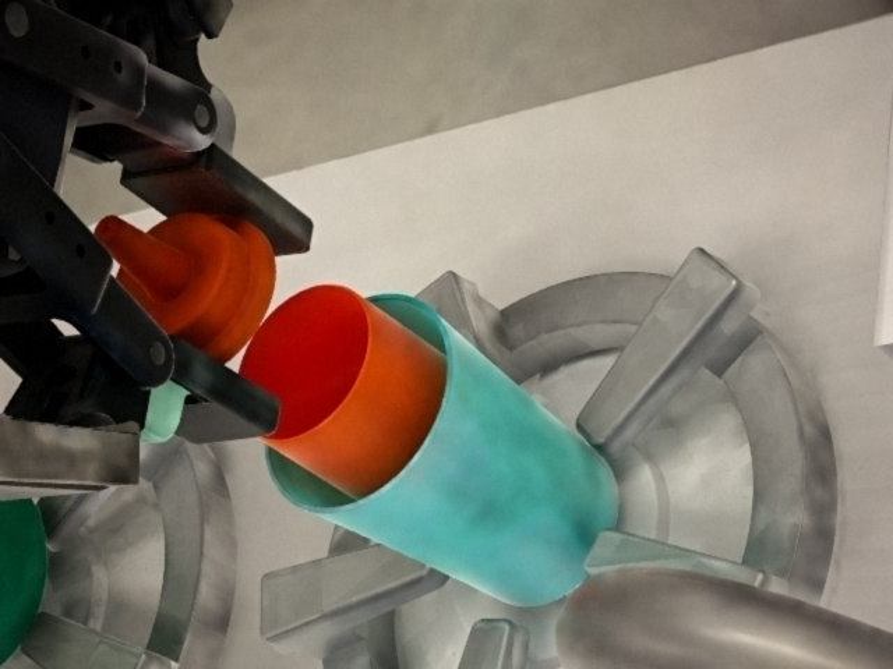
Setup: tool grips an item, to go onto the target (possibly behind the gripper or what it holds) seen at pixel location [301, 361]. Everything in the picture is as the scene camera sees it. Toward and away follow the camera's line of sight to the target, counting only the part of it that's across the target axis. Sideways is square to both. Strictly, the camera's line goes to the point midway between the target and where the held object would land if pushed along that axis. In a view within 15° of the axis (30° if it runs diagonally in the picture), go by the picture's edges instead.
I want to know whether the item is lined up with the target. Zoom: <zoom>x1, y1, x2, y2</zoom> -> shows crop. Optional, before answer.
<zoom>20, 70, 530, 580</zoom>
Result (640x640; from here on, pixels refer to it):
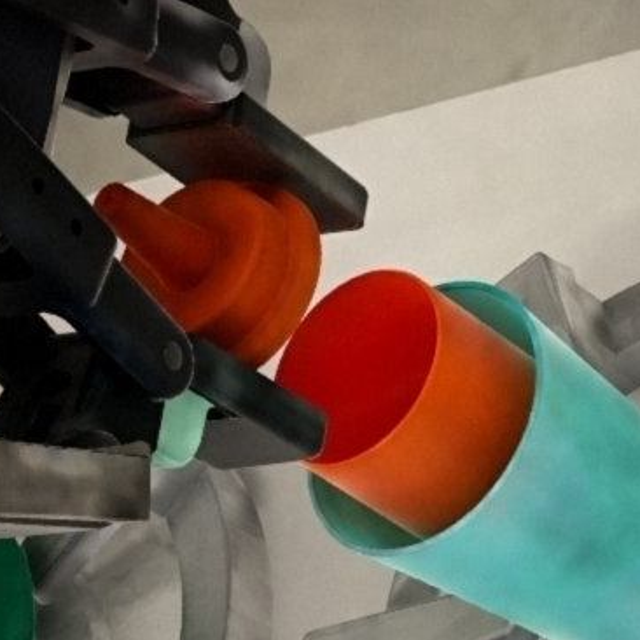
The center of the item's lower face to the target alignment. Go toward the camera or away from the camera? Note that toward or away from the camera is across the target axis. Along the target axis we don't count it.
toward
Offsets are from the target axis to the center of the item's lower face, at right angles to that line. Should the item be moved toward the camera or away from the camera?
toward the camera
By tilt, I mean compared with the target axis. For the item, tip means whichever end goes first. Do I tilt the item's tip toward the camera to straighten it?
Yes.
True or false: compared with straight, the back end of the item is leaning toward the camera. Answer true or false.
true
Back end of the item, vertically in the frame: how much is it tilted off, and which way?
4°, up
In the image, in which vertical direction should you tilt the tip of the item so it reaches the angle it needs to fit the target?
Up
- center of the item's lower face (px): (228, 290)
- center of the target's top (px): (353, 366)
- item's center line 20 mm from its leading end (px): (149, 230)
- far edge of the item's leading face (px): (164, 249)
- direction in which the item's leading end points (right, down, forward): [0.53, 0.44, 0.72]
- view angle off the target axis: 49 degrees
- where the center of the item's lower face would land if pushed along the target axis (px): (340, 361)
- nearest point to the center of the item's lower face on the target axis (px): (240, 294)
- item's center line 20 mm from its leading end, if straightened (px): (140, 234)
